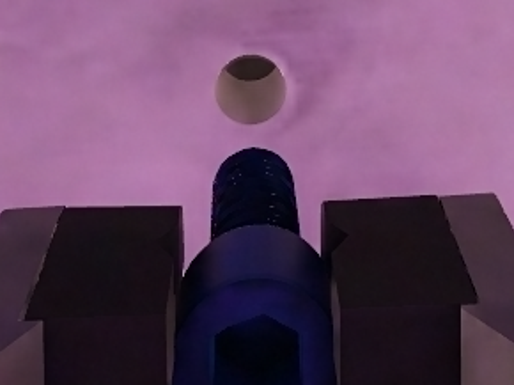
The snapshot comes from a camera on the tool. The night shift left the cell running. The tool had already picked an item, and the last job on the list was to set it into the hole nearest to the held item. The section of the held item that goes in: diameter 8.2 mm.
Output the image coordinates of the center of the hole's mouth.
(250, 89)
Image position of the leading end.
(253, 185)
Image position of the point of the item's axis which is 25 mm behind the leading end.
(254, 345)
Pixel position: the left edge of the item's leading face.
(212, 186)
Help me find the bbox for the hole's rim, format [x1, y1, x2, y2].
[215, 55, 285, 123]
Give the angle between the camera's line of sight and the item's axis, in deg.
26°
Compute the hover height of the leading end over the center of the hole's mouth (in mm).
27 mm
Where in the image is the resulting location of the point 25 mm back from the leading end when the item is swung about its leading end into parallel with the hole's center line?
(256, 356)
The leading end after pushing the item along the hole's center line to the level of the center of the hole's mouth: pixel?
(251, 77)
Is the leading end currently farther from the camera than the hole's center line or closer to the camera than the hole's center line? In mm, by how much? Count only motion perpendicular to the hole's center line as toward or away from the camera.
Closer, 2 mm
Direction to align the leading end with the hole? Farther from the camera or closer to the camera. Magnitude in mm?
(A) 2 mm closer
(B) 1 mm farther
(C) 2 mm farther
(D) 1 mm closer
C
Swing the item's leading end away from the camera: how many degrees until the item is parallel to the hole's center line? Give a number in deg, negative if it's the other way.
-2
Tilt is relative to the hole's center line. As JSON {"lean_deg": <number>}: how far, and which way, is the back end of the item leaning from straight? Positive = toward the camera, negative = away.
{"lean_deg": 2}
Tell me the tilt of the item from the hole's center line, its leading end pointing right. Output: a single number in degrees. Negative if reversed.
0
